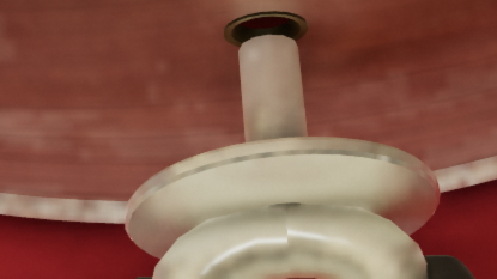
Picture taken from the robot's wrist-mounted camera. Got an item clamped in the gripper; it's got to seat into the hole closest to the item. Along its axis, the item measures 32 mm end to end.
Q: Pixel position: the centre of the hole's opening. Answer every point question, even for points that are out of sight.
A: (265,32)
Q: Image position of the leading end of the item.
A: (268,49)
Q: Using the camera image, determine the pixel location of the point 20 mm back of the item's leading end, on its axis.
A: (287,256)
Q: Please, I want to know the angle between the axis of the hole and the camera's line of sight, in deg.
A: 66°
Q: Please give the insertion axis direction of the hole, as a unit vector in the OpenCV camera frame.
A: [-0.10, -0.88, 0.47]
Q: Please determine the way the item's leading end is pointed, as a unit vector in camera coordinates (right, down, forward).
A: [-0.10, -0.83, 0.55]
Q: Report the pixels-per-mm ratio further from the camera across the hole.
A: 4.3
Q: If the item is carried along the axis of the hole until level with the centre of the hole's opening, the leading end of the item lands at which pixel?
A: (266,32)
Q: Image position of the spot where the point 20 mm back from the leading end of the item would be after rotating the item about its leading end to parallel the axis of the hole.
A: (288,263)
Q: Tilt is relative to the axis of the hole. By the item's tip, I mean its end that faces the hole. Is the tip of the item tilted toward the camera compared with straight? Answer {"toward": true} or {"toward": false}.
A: {"toward": false}
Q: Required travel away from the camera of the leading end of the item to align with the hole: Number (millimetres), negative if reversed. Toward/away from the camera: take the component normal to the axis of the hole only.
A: 0
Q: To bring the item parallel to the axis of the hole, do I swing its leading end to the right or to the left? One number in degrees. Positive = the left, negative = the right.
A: 0
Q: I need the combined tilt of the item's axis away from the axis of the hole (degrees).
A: 6°
